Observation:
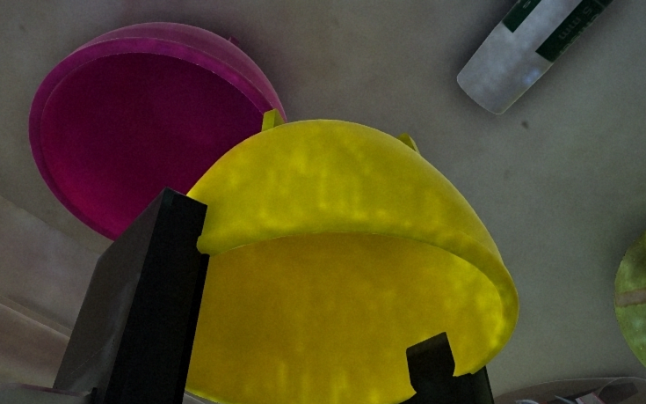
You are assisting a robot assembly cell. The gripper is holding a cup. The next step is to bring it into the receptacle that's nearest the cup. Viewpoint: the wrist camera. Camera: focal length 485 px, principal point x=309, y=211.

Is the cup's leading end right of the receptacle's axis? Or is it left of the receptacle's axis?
Right

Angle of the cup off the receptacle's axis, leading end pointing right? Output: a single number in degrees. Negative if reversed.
-4

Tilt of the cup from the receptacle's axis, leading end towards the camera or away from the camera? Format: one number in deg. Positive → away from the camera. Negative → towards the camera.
-6

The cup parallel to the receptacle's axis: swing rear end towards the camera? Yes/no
Yes

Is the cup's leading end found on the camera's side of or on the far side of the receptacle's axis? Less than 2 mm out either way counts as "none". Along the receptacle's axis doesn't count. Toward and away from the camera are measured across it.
Camera's side

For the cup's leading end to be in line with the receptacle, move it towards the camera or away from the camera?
Away

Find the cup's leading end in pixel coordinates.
x=316, y=191

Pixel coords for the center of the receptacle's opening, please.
x=164, y=168

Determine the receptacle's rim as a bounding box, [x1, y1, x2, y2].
[38, 53, 282, 253]

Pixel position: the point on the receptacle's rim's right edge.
x=280, y=193

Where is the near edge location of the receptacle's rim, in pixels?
x=173, y=56

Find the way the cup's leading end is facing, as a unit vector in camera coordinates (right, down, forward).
[-0.03, -0.73, 0.68]

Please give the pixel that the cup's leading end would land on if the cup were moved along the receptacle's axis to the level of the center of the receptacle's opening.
x=316, y=159

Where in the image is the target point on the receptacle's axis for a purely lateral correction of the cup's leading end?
x=150, y=201
